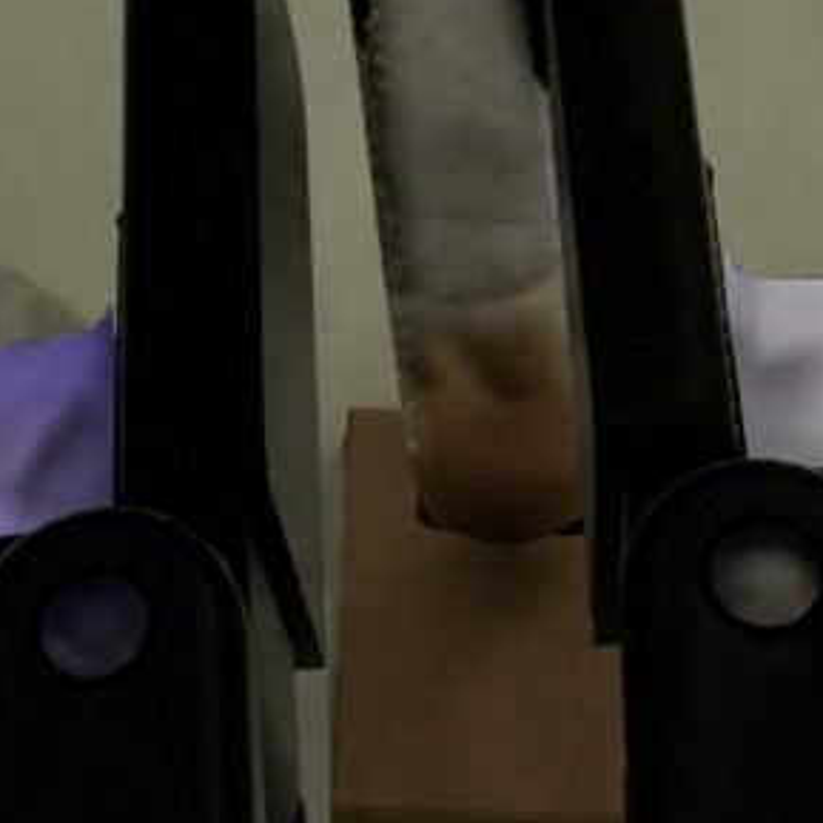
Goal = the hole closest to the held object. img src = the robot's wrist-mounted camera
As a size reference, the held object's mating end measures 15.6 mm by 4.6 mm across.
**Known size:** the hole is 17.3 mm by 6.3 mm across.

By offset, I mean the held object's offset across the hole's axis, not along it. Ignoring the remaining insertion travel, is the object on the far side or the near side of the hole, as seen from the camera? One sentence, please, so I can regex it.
It is on the near side.

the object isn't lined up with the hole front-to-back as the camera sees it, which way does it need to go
back, away from the camera

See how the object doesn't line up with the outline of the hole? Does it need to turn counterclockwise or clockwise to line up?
clockwise

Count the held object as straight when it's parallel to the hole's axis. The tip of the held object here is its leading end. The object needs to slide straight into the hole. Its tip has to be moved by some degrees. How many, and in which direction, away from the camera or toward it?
14 degrees, toward the camera.

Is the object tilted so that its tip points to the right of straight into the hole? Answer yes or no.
yes
